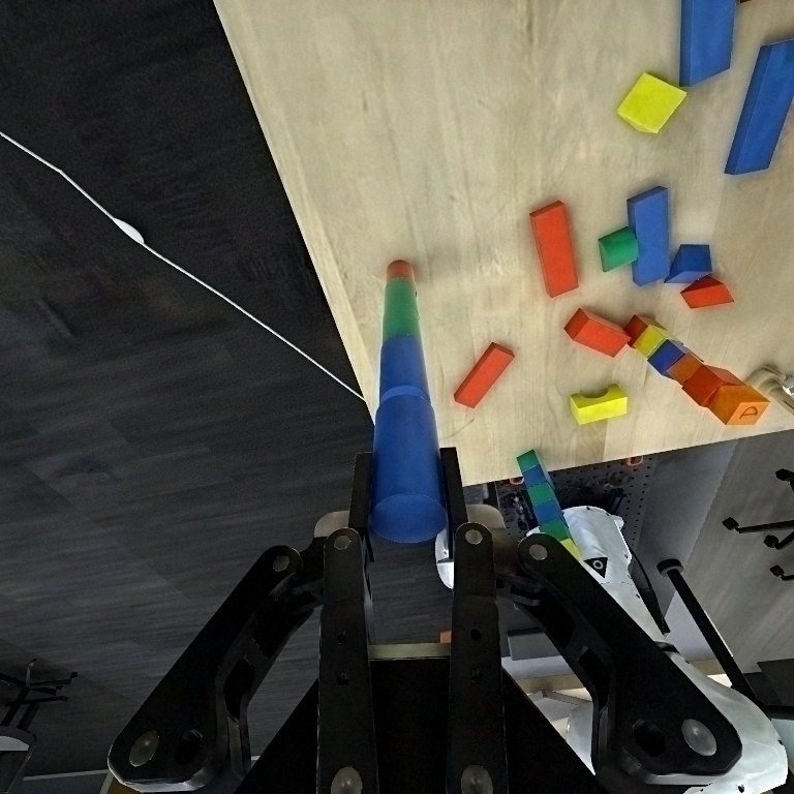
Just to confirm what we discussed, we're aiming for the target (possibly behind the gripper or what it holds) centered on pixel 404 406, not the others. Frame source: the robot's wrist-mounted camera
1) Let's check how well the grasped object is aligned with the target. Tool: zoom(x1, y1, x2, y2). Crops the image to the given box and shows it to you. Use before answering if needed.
zoom(260, 260, 590, 590)
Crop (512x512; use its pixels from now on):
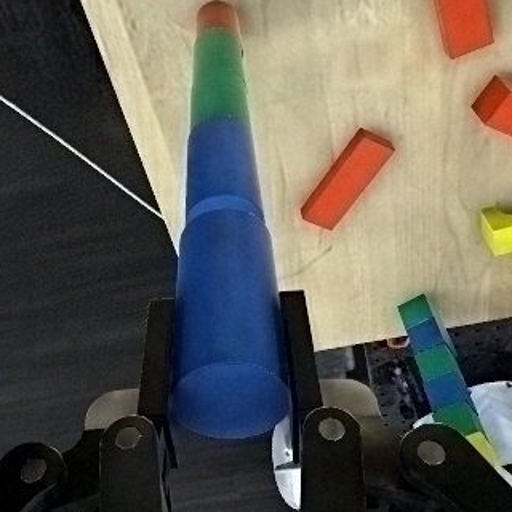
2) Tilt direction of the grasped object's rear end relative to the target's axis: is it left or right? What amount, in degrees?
0.9° left
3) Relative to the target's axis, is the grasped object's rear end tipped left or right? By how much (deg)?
0.9° left
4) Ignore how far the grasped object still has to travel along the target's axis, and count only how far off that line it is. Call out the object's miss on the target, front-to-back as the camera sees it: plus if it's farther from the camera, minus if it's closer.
-13.2 mm
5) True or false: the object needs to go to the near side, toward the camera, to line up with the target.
False
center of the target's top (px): [225, 227]
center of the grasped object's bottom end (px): [225, 244]
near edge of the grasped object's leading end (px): [223, 207]
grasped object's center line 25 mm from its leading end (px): [227, 300]
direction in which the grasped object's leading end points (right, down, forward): [-0.01, -0.59, 0.80]
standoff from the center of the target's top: 24.7 mm
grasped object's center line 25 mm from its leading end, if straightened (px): [228, 301]
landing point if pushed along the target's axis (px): [222, 198]
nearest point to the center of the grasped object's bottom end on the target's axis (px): [227, 274]
